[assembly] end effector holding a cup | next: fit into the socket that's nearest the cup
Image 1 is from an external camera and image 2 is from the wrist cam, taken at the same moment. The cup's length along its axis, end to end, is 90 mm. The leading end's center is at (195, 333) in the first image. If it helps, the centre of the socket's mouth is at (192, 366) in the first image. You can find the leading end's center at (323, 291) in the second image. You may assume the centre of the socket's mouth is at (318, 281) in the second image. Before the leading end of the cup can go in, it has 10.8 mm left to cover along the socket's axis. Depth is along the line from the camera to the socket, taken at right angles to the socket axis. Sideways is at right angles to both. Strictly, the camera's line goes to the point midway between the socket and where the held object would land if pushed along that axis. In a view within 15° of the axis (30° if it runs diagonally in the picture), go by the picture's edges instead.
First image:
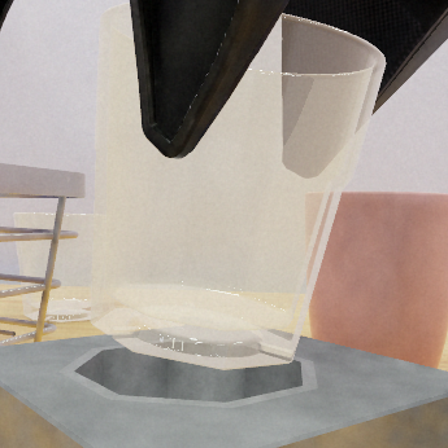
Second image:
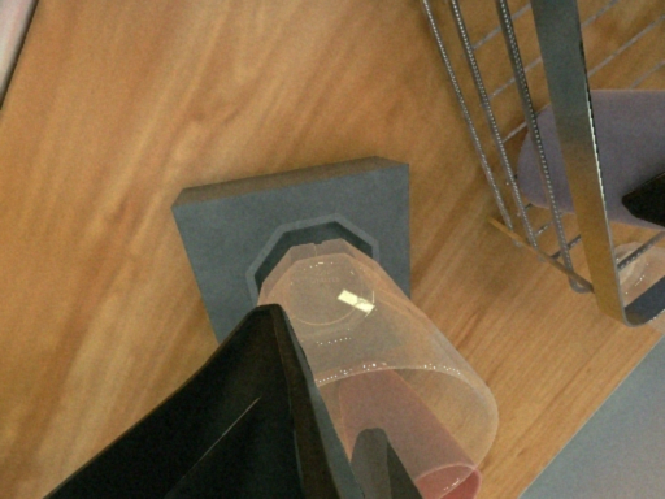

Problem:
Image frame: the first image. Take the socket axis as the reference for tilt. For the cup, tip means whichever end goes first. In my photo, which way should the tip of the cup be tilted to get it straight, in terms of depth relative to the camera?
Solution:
Toward the camera
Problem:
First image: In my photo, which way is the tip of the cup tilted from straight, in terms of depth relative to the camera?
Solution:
Away from the camera
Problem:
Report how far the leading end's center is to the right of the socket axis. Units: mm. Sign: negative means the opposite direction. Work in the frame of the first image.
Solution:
+0.6
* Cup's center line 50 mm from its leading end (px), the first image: (220, 178)
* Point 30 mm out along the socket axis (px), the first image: (195, 274)
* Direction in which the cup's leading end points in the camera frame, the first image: [-0.16, 0.98, 0.16]
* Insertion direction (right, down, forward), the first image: [-0.03, 1.00, 0.08]
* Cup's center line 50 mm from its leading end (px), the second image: (341, 361)
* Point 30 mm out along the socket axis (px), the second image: (334, 309)
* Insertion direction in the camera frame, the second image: [-0.30, -0.37, 0.88]
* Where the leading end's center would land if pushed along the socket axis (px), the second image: (318, 282)
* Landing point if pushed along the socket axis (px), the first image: (194, 366)
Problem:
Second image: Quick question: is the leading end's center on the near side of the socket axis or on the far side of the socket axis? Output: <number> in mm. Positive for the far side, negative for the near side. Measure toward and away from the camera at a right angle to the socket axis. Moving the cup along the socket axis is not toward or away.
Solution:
+0.4
